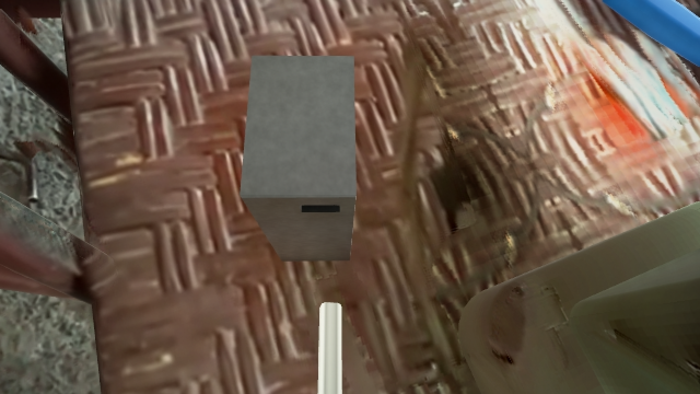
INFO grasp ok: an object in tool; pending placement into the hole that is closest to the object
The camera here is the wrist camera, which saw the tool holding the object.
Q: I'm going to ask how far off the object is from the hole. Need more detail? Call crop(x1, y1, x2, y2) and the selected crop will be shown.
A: crop(70, 84, 380, 394)
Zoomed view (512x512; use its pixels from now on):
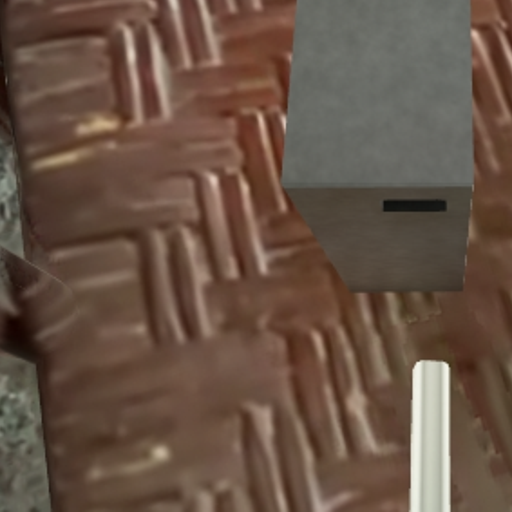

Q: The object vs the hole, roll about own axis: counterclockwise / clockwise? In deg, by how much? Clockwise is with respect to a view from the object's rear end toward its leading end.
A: clockwise, 11°

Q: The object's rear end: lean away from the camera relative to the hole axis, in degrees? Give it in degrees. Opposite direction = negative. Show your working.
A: If it were straight, the object would be seen about 84° from end-on
It's seen about 75° from end-on
Its rear end leans 84 - 75 = 9° toward the camera, so its leading end points away from the camera
Answer: -9

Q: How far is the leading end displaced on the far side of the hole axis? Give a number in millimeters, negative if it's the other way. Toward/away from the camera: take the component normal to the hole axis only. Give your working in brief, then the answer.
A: Leading end at (430, 363), hole at (413, 205)
Gap along the axis ≈ 25.3 mm
Pushed straight in, it lands at (431, 216)
Its miss has a component of 10.5 px away from the camera
Scale that way ≈ 1.84 px/mm
Offset = 10.5 / 1.84 = 5.7 mm
Answer: 5.7
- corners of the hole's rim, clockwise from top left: (379, 199), (446, 199), (446, 211), (382, 211)
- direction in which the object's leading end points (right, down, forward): [-0.01, -0.87, 0.49]
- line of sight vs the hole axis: 71°
